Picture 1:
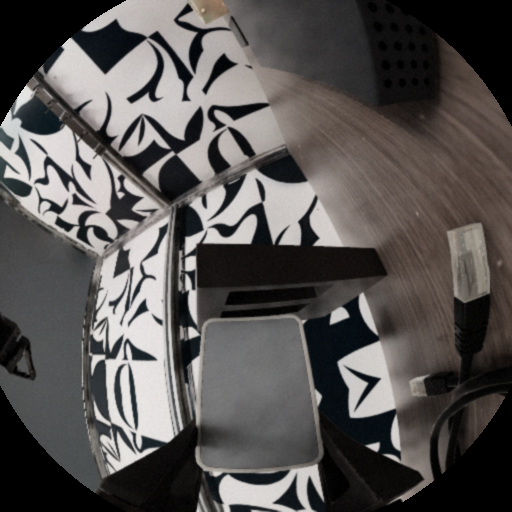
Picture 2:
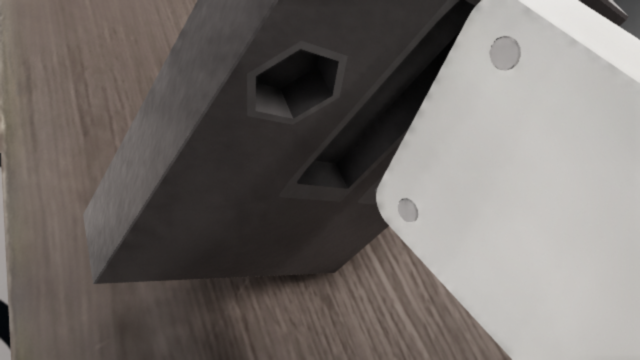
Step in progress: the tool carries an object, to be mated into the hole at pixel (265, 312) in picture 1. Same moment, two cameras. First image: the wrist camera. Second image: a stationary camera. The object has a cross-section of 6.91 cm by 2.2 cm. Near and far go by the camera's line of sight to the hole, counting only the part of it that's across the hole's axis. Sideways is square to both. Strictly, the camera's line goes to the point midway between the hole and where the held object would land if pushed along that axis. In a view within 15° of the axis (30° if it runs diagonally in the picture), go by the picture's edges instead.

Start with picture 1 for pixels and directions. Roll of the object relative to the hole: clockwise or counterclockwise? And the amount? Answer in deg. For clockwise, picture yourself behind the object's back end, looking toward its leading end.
Counterclockwise, 15 deg

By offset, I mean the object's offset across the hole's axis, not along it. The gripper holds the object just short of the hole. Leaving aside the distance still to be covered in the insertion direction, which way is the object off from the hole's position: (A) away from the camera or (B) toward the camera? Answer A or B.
B

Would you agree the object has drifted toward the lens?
Yes

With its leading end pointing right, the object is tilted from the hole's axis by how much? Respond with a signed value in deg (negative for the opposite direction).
+6

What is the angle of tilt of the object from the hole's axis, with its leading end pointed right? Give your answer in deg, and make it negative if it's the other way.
+6

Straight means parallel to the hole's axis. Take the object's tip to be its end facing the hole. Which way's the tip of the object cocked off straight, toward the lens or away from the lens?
Away
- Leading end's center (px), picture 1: (252, 323)
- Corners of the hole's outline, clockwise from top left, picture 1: (222, 311), (310, 302), (297, 312), (219, 319)
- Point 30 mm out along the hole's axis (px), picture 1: (272, 349)
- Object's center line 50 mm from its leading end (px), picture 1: (255, 390)
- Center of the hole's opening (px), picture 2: (393, 111)
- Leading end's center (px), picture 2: (442, 103)
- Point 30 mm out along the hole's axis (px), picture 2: (443, 199)
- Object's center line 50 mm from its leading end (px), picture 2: (604, 243)
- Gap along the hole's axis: 8 mm
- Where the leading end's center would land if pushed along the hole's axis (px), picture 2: (427, 80)
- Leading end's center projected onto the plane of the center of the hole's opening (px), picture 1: (250, 313)
